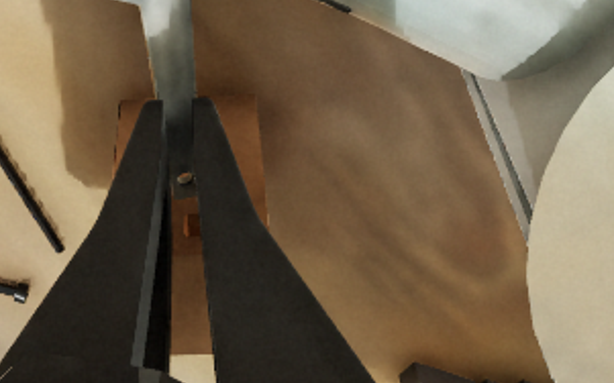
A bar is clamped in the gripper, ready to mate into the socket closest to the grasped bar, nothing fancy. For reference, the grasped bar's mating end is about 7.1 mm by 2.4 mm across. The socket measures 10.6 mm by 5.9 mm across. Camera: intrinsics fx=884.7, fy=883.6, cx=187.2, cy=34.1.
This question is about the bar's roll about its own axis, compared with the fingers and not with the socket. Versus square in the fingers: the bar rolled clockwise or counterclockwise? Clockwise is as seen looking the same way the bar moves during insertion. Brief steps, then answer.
Across its leading end, its midline runs from (173, 198) to (201, 191)
Square in the fingers, that would run from (172, 195) to (202, 193)
So it's rolled about 14° counterclockwise
So: Counterclockwise

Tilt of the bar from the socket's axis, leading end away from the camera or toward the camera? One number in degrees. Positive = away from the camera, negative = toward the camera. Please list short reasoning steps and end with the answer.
If it were straight, the bar would be seen about 45° from end-on
It's seen about 45° from end-on
Its back end leans 45 - 45 = 0°
So: 0

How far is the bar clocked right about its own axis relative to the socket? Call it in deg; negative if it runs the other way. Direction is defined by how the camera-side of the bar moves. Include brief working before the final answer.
Across its leading end, its midline runs from (173, 198) to (201, 191)
Matched to the socket, that would run from (172, 195) to (202, 193)
So it's rolled about 15° right
So: +15

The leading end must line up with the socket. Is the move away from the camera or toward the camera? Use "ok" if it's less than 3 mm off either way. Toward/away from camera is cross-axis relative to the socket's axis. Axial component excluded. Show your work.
Leading end at (187, 194), socket at (211, 224)
Gap along the axis ≈ 6.8 mm
Pushed straight in, it lands at (189, 219)
Its miss has a component of 6.0 px away from the camera
Scale that way ≈ 3.83 px/mm
Offset = 6.0 / 3.83 = 1.6 mm
So: ok

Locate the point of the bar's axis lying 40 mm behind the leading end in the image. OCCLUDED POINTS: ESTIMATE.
(169, 20)

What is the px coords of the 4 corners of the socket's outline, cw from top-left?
(183, 214), (238, 212), (239, 234), (183, 237)

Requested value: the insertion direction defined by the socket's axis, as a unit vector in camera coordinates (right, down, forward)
[0.05, 0.82, 0.56]

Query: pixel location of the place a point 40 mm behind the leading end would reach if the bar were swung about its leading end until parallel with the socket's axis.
(174, 18)

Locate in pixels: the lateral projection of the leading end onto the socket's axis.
(210, 199)
